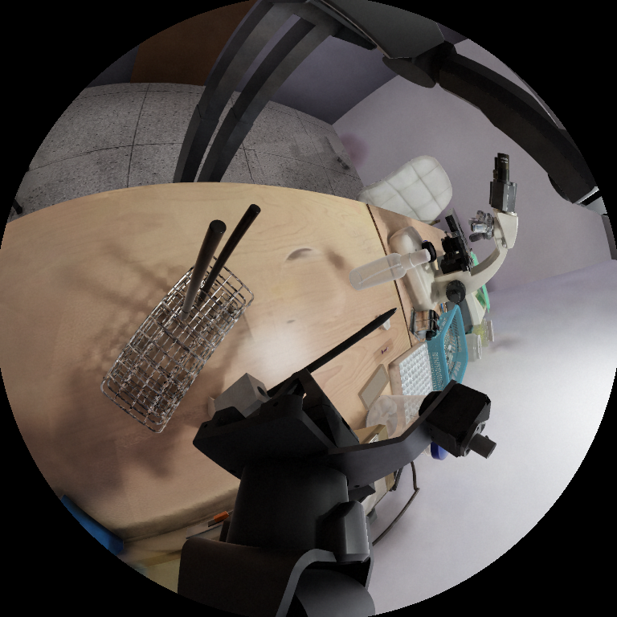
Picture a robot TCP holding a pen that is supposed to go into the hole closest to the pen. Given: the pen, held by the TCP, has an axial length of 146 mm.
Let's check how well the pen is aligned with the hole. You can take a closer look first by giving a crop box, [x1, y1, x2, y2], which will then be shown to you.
[210, 340, 310, 440]
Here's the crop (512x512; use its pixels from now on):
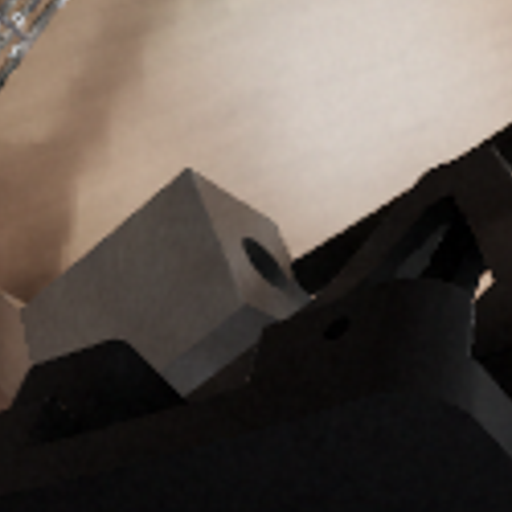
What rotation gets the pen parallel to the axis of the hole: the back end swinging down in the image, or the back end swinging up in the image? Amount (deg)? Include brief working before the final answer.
Leading end at (301, 280)
10 mm back along its center line: (346, 253)
If it were straight, that would be at (341, 247)
The difference has a component of 7.4 px down in the image
At about 5.51 px/mm, that's 7.4 / 5.51 = 1.3 mm
Its back end leans asin(1.3 / 10) = 7° that way, so its leading end points up in the image
Final answer: 7° up
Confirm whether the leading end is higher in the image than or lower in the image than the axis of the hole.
lower
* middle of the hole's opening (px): (265, 263)
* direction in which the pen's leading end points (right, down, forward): [-0.83, 0.55, -0.06]
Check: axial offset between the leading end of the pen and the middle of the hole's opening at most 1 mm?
yes
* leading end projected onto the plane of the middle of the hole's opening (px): (297, 283)
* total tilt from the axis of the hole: 8°
